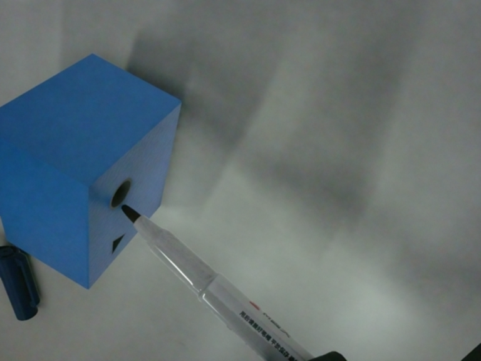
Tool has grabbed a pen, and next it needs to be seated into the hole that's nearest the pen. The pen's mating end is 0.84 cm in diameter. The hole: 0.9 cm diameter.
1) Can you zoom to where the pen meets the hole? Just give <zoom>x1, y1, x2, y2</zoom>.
<zoom>70, 160, 200, 290</zoom>
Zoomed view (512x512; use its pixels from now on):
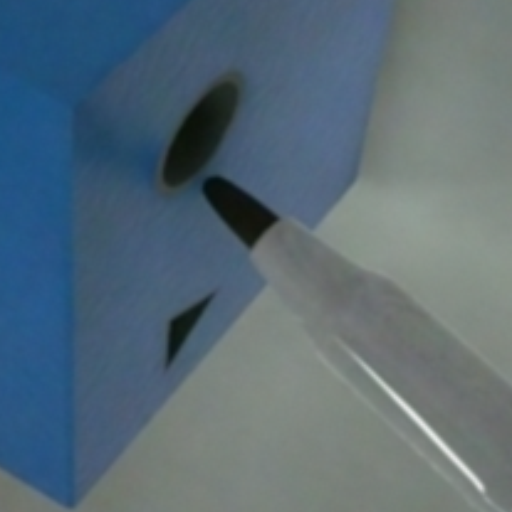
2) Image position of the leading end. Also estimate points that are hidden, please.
(206, 180)
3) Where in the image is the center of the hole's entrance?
(201, 134)
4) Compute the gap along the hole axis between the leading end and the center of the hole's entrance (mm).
0.2 mm
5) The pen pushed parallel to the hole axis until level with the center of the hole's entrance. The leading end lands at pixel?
(204, 179)
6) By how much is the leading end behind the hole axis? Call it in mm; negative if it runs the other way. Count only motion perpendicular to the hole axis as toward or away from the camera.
6.2
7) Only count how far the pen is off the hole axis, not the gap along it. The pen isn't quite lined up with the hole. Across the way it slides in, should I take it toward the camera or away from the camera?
toward
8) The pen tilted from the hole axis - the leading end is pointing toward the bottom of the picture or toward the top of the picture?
Up
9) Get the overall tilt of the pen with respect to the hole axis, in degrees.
12°
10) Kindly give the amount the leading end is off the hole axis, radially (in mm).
6.8 mm
